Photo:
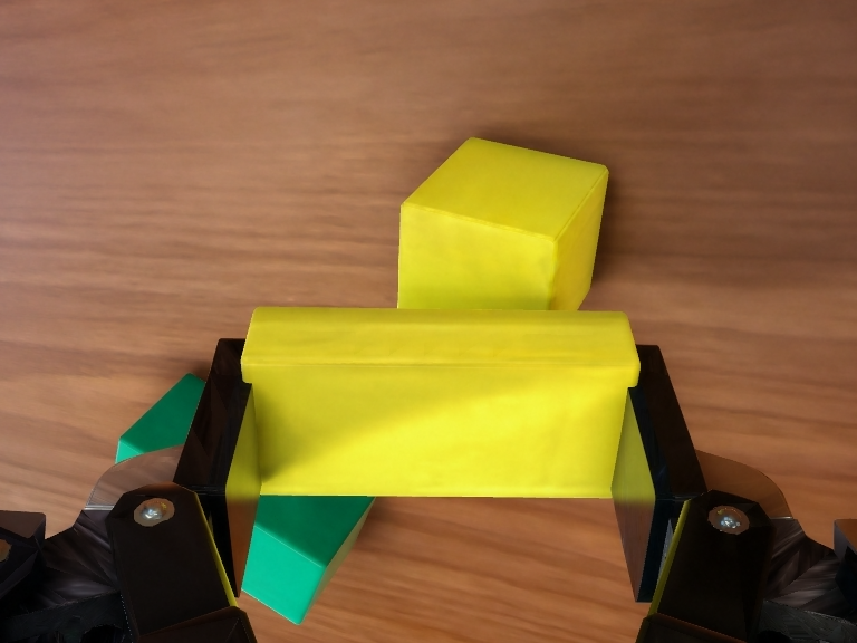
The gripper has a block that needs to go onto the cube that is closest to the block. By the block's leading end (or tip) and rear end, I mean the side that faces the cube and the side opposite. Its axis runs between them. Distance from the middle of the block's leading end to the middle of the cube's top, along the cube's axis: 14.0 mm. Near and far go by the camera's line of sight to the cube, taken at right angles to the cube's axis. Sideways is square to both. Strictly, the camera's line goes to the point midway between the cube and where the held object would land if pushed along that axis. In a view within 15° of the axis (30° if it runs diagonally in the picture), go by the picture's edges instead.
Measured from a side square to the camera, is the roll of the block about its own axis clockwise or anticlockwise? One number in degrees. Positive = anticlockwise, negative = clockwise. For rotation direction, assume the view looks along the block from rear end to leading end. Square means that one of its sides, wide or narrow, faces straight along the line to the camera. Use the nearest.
-2
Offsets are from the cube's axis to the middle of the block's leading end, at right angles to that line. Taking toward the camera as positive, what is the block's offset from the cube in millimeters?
-8 mm
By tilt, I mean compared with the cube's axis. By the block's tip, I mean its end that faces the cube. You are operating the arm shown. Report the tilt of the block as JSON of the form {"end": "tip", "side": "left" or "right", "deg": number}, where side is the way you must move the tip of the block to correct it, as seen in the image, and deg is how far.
{"end": "tip", "side": "right", "deg": 22}
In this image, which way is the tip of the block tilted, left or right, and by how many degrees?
Left, 22 degrees
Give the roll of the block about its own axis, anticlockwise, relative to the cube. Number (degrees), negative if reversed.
0
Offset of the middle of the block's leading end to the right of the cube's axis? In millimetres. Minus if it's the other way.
4
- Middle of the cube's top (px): [470, 290]
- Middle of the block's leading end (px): [438, 376]
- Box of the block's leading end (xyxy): [253, 303, 627, 441]
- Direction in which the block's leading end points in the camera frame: [0.00, -0.58, 0.82]
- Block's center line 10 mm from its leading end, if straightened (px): [413, 410]
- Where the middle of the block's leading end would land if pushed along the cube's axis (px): [470, 332]
